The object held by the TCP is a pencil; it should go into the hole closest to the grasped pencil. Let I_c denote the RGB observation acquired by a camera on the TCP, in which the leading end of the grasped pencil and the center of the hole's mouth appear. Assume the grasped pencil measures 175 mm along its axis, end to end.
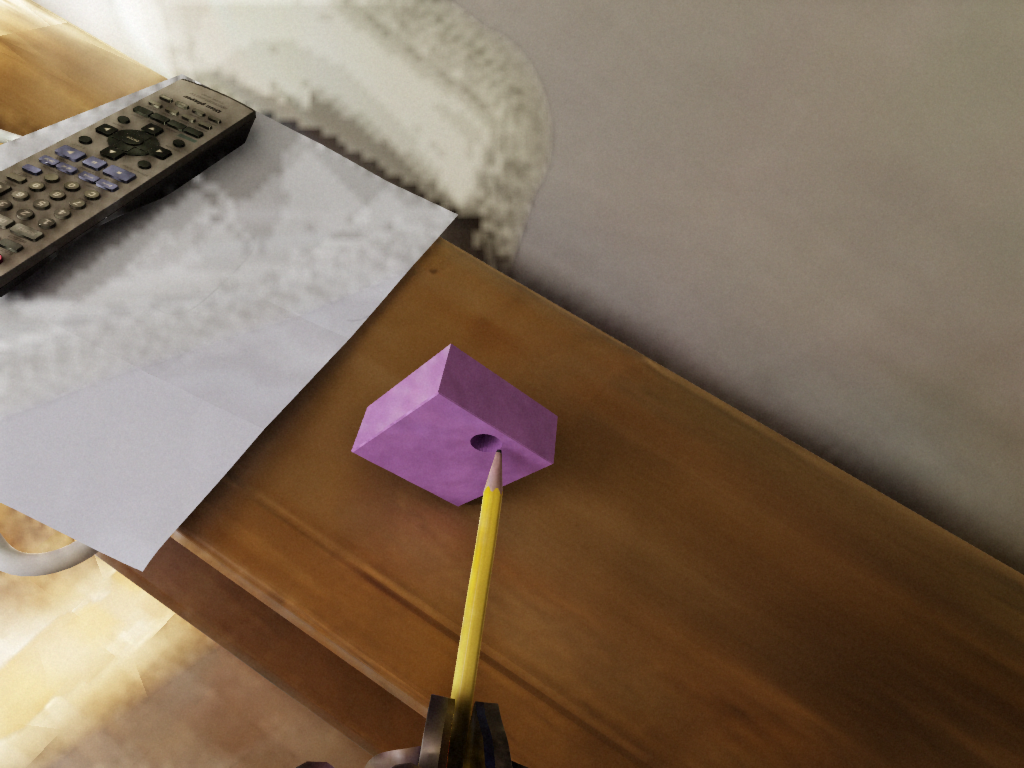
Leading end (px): (499, 449)
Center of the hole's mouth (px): (486, 443)
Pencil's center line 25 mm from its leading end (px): (489, 514)
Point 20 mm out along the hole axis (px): (477, 490)
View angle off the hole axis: 57°
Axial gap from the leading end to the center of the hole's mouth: 0.14 cm
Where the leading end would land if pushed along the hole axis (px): (499, 446)

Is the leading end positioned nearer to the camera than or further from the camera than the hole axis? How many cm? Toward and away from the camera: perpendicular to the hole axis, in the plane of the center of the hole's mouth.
Further, 0.03 cm

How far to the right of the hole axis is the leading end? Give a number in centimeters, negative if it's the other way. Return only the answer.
+0.53

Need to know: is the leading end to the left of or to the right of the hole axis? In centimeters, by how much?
Right, 0.53 cm

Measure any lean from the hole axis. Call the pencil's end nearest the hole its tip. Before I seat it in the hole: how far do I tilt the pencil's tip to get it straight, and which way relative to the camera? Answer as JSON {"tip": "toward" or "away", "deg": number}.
{"tip": "away", "deg": 13}

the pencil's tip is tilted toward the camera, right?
yes
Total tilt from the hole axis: 13°
